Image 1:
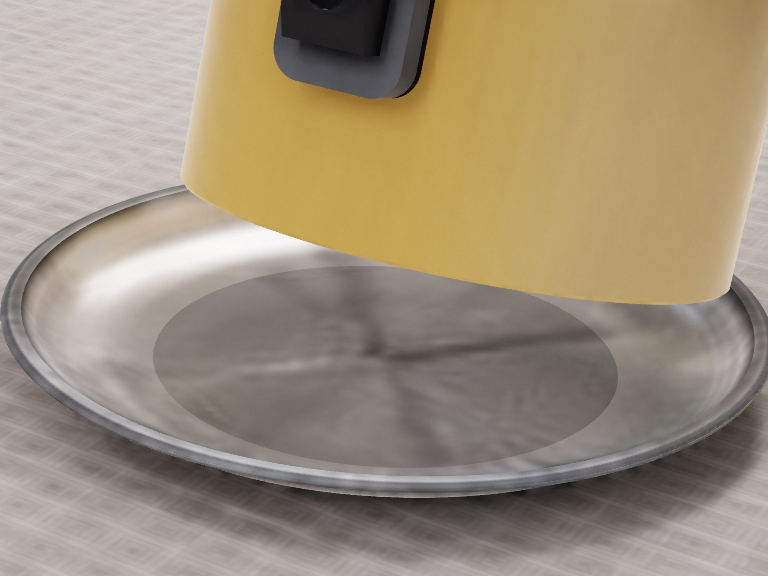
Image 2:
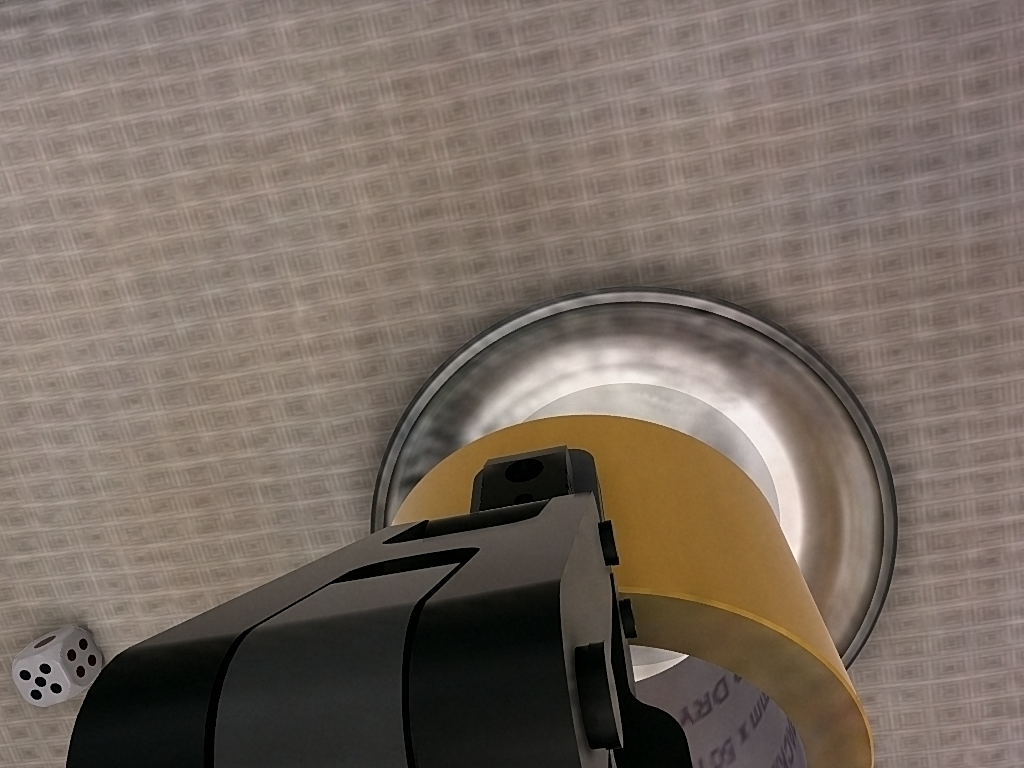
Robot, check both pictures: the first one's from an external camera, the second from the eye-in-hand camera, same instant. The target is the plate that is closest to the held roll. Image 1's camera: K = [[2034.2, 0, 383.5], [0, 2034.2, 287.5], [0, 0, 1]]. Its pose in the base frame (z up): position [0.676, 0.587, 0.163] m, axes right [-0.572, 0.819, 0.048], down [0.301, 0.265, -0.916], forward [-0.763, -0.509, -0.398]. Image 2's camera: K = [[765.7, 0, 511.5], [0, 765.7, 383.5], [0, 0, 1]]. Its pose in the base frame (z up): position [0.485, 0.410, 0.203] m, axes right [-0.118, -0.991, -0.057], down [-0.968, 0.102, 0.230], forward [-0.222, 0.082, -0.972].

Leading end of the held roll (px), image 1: (454,228)
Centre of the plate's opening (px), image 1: (389,299)
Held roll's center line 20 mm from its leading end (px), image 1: (477,116)
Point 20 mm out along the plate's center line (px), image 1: (394,196)
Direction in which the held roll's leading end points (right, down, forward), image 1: [-0.19, 0.96, 0.19]
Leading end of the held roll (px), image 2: (581,584)
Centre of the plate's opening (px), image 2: (628,549)
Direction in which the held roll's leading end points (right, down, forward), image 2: [0.03, -0.47, 0.88]
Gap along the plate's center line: 17.5 mm
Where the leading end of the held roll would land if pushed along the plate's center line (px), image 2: (579,552)
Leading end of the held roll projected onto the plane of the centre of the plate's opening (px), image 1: (448,319)
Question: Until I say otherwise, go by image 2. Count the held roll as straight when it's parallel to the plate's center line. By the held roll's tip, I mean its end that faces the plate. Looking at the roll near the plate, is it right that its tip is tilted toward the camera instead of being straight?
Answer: Yes
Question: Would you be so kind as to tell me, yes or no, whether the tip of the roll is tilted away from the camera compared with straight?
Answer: No
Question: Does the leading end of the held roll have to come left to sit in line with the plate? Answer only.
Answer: No
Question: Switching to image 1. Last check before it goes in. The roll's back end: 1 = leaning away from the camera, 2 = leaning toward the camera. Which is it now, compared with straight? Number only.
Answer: 1
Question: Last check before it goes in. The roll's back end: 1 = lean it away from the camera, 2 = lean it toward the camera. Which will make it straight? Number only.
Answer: 2
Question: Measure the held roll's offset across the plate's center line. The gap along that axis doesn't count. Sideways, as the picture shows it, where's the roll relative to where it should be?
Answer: Too far right
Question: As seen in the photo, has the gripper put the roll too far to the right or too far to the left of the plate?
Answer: It has put it too far to the right.
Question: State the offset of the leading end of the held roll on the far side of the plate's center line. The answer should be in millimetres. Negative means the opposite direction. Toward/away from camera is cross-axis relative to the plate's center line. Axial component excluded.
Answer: -7.2
